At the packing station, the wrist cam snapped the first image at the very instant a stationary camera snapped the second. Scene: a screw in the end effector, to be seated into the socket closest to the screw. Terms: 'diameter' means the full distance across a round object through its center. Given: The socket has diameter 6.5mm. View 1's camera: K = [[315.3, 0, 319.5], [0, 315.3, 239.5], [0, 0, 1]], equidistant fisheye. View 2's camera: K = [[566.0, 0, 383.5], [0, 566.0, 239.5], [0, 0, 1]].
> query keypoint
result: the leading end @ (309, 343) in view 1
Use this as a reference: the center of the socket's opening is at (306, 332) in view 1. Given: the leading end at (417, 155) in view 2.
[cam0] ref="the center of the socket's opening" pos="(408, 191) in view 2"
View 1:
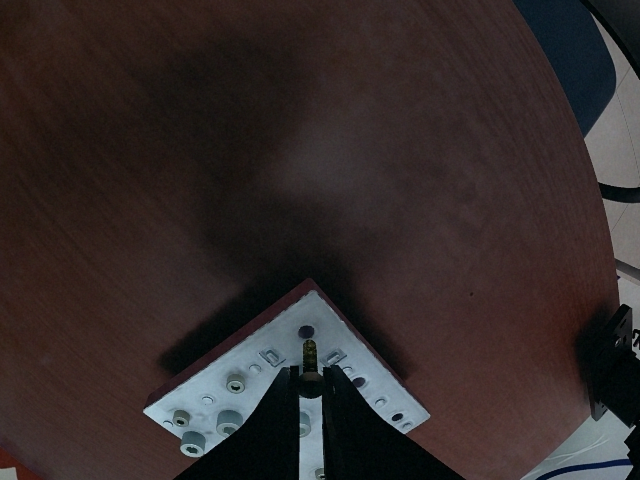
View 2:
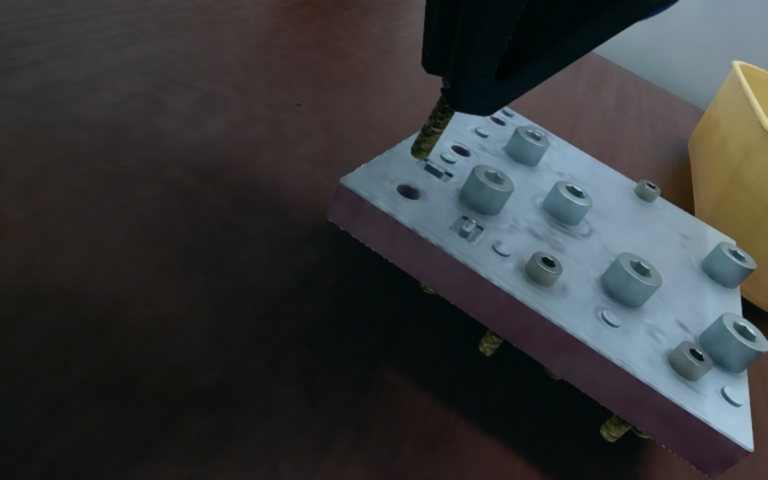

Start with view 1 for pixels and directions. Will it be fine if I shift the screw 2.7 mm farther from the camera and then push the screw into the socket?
No. Swing the screw's back end 6° right, pivoting on its leading end. Then make that move, and guide it straight in.
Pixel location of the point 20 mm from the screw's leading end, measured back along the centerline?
(310, 380)
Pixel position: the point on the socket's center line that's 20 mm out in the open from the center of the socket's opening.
(313, 363)
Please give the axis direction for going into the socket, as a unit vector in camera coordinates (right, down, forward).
[-0.15, -0.29, 0.94]
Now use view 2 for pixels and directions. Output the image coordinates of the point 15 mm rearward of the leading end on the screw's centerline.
(446, 106)
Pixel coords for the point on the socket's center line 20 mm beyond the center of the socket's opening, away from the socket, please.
(440, 126)
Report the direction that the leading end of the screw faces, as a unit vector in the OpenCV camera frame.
[-0.41, 0.66, 0.63]
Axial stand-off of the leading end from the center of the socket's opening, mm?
11.2 mm
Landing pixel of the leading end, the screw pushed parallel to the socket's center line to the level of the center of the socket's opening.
(400, 191)
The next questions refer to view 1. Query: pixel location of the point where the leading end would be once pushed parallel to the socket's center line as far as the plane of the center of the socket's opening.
(305, 327)
